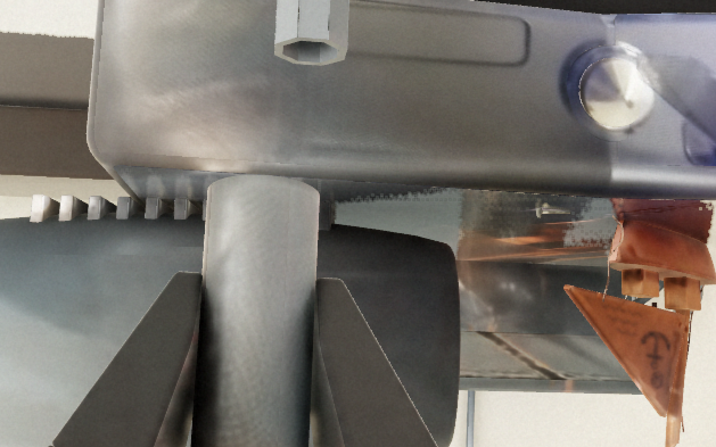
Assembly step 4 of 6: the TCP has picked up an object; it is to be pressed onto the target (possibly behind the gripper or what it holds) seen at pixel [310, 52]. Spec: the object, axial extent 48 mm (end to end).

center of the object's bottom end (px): [264, 194]
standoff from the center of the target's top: 26 mm
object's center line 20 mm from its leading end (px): [256, 322]
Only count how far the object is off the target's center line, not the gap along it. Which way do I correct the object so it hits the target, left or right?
right
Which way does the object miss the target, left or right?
left
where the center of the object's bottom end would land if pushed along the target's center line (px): [272, 32]
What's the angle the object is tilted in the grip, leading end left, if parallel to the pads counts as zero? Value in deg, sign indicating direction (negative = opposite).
0
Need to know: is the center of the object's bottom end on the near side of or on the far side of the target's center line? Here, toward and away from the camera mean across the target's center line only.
near side
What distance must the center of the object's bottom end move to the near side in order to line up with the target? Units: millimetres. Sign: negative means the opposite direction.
-7
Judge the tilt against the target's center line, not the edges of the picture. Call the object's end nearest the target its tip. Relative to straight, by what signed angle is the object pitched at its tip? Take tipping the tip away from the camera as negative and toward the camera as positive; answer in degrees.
-8°
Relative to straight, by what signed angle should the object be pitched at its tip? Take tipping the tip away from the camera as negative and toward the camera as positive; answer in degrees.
+8°
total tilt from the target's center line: 8°
